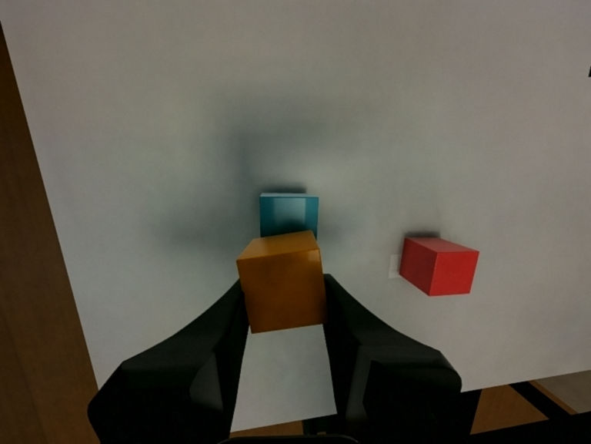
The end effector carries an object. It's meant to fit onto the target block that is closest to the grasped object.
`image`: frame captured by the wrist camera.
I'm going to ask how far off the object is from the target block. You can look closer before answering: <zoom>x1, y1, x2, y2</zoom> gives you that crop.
<zoom>150, 200, 370, 420</zoom>
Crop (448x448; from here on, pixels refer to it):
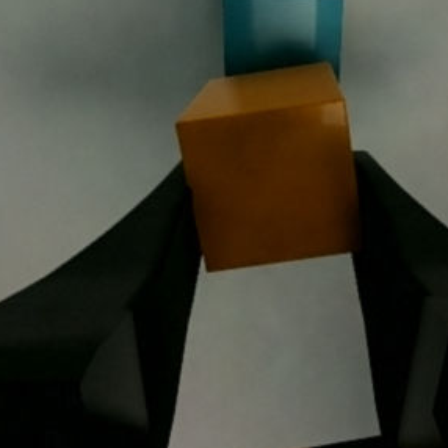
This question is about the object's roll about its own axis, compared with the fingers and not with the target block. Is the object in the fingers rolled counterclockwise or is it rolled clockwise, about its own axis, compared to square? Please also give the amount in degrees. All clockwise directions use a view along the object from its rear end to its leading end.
Counterclockwise, 9.9°
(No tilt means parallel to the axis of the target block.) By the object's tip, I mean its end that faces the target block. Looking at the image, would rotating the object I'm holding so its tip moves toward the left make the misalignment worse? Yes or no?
No
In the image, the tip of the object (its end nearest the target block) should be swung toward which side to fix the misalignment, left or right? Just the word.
left
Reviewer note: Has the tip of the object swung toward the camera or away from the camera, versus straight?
The tip has swung 4.1° away from the camera.
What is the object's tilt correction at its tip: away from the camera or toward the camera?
The tip needs 4.1° toward the camera.
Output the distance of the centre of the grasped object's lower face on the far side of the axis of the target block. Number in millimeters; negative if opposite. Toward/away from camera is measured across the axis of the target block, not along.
22
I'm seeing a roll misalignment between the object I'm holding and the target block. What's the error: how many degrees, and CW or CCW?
9.4° CCW
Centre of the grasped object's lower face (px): (278, 126)
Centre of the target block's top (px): (283, 53)
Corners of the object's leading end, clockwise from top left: (209, 78), (329, 60), (344, 173), (230, 189)
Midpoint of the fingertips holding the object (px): (279, 170)
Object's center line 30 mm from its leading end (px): (274, 169)
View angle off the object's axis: 21.8°
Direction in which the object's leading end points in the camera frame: [-0.01, -0.17, 0.98]
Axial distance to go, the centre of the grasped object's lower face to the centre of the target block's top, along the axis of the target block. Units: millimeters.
Hard to tell from nearly end-on: roughly 0 to 9 mm. A look from the side would settle it.
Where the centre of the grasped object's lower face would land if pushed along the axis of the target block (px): (276, 120)
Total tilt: 7.7°
